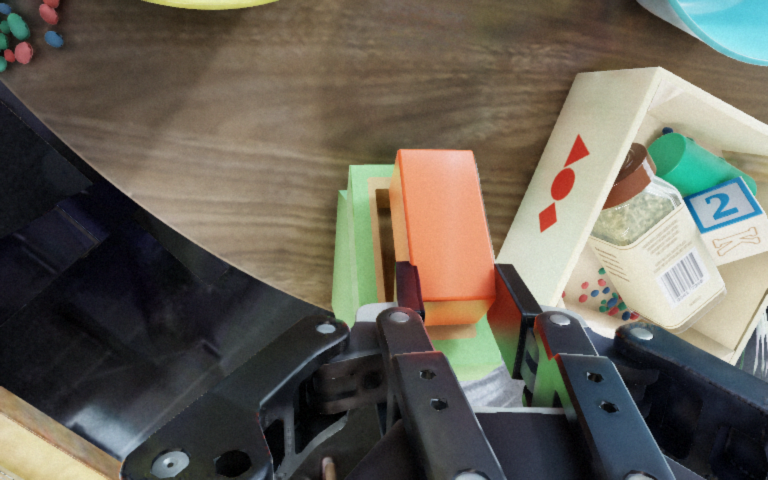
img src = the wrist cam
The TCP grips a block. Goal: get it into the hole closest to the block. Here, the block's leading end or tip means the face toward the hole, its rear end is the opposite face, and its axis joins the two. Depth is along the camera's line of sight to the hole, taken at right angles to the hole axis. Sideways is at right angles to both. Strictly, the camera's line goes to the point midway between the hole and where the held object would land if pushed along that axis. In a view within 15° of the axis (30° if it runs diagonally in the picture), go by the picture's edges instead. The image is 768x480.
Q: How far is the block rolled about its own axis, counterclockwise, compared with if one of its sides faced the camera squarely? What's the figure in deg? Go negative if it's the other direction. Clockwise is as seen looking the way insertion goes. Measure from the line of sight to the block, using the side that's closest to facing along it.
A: 32
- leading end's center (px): (430, 253)
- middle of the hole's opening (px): (418, 252)
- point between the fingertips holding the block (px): (450, 287)
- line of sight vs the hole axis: 27 degrees
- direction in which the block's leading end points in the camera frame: [-0.14, 0.44, 0.89]
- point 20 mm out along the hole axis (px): (428, 229)
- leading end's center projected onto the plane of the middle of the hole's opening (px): (430, 254)
